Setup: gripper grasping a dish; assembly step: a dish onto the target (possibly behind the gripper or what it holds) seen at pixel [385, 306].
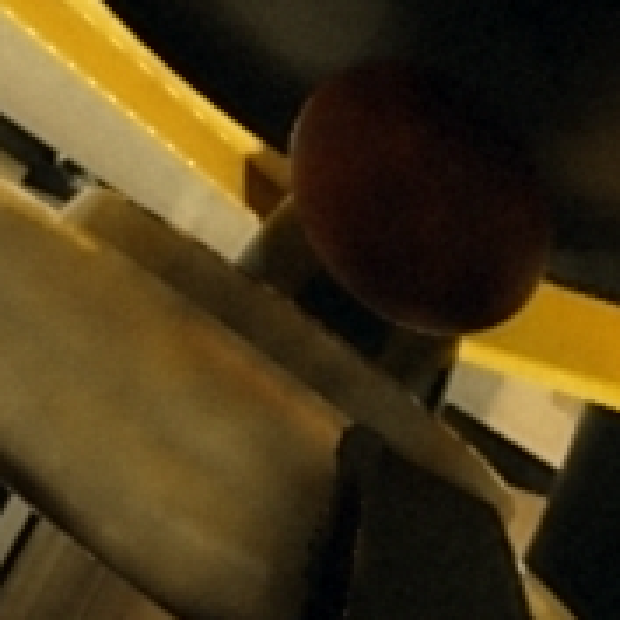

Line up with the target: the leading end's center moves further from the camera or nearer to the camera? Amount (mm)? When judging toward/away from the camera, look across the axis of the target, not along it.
Can't tell exactly from this view: probably between 13 mm further and 26 mm further. A closer look or another angle would help.

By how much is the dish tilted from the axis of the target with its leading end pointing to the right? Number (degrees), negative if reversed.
10

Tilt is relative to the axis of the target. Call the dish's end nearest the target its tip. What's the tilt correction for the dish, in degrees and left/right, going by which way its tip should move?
10° left

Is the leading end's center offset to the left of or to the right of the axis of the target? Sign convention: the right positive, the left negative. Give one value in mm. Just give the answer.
-9
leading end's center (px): (300, 357)
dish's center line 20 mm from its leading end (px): (224, 454)
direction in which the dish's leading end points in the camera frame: [0.61, -0.75, 0.25]
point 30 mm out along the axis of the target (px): (308, 454)
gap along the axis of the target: 17 mm
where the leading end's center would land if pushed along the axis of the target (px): (347, 266)
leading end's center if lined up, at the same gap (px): (342, 390)
